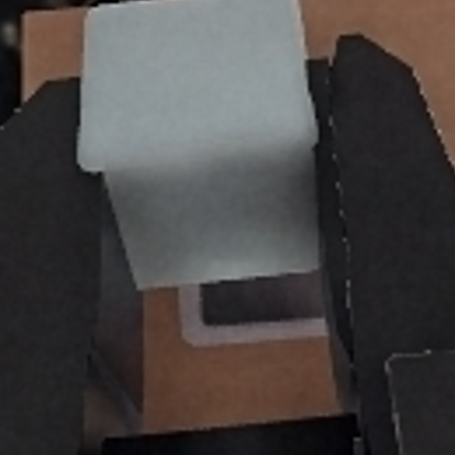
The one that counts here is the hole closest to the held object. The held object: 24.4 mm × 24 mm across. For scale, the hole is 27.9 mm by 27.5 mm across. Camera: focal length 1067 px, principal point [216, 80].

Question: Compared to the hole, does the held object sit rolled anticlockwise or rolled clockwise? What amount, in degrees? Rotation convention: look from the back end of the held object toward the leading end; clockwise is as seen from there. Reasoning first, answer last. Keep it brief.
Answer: Across its leading end, its midline runs from [120, 213] to [317, 191]
Matched to the hole, that would run from [120, 213] to [317, 191]
So it's rolled about 0°
Answer: 0°

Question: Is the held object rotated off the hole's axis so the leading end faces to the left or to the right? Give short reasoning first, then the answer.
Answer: Leading end at [218, 202]
20 mm back along its center line: [196, 90]
If it were straight, that would be at [211, 149]
The difference has a component of 15.3 px to the left
At about 9.39 px/mm, that's 15.3 / 9.39 = 1.6 mm
Its back end leans asin(1.6 / 20) = 5° that way, so its leading end points to the right
Answer: right

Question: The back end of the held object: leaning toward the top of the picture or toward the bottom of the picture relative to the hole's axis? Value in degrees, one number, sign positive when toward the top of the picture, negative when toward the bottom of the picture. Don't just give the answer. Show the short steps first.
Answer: Leading end at [218, 202]
20 mm back along its center line: [196, 90]
If it were straight, that would be at [211, 149]
The difference has a component of 63.1 px toward the top of the picture
At about 8.8 px/mm, that's 63.1 / 8.8 = 7.2 mm
Its back end leans asin(7.2 / 20) = 21° that way, so its leading end points toward the bottom of the picture
Answer: 21

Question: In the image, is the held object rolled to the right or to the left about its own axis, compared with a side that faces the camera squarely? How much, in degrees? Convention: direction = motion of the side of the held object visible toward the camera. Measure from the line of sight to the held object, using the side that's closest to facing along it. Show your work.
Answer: Across its leading end, its midline runs from [120, 213] to [317, 191]
Square to the camera, that would run from [120, 221] to [315, 183]
So it's rolled about 6° to the left
Answer: 6° left

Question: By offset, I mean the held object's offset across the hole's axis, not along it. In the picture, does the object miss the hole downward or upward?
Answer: It misses downward in the picture.

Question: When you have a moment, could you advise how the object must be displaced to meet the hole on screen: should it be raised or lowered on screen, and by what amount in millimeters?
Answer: Raised, 4.3 mm

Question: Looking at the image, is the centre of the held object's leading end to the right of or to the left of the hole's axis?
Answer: left

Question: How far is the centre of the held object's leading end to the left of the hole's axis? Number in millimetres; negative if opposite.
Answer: 9.1

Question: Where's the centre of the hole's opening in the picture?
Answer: [287, 225]

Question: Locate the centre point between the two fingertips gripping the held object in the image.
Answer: [202, 100]

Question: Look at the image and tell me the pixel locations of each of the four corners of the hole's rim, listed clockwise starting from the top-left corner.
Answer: [186, 144], [370, 129], [395, 312], [198, 328]

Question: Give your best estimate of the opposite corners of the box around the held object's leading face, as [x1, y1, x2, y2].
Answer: [119, 118, 328, 297]

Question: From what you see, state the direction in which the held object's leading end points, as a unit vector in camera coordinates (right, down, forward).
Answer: [0.12, 0.69, 0.72]

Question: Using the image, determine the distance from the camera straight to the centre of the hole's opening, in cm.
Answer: 15.8 cm

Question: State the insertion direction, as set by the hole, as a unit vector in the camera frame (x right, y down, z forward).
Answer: [0.04, 0.38, 0.92]

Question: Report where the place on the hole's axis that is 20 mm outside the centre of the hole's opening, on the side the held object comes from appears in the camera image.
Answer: [290, 185]

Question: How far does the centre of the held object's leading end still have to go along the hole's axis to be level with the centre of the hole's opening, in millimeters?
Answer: Can't tell exactly when looking along the axis: roughly 21 to 37 mm. A side view would settle it.

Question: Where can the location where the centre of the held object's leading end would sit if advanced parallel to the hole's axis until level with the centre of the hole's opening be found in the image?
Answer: [225, 254]

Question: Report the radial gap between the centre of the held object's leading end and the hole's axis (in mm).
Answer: 10.1

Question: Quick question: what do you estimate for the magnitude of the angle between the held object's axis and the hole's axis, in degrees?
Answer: 22
